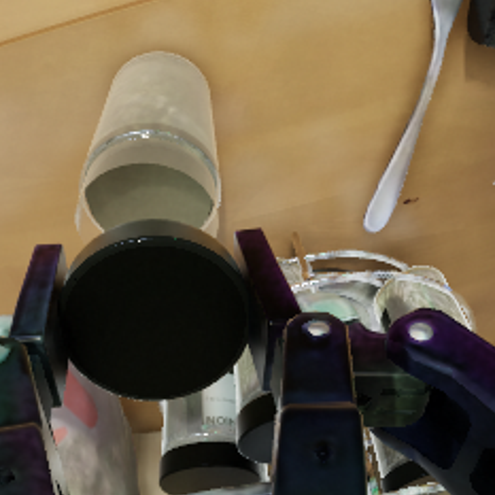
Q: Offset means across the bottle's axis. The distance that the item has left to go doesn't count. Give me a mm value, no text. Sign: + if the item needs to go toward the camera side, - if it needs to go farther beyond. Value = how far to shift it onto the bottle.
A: 7.1
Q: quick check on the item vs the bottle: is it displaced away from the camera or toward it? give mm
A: away from the camera, 7.1 mm
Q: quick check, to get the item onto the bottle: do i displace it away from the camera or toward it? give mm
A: toward the camera, 7.1 mm
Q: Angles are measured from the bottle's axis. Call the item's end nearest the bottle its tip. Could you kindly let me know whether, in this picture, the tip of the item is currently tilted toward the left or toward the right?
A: The tip is tilted toward the left.
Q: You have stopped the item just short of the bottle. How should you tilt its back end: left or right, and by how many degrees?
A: Left, 3°
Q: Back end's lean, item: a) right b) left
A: a
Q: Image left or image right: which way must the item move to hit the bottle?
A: Image left
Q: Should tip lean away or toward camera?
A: toward
